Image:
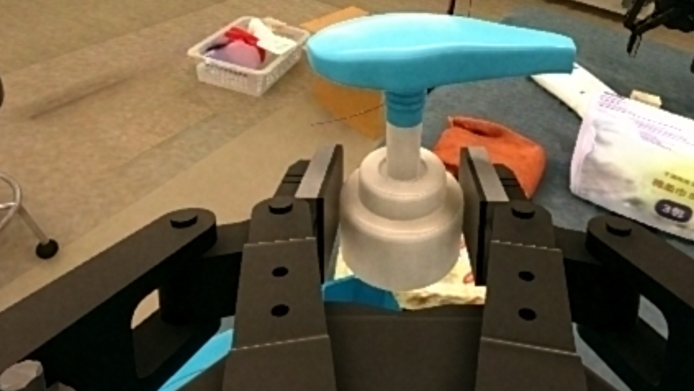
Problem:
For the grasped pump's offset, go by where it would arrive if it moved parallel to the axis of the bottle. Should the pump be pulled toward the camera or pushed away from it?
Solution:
pulled

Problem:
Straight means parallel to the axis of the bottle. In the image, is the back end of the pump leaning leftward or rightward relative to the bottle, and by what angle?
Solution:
Leftward, 7°

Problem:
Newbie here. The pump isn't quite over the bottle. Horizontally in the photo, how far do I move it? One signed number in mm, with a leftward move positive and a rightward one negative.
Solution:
+9.1 mm

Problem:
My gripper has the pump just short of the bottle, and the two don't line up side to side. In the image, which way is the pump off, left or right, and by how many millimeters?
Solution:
Right, 9.1 mm
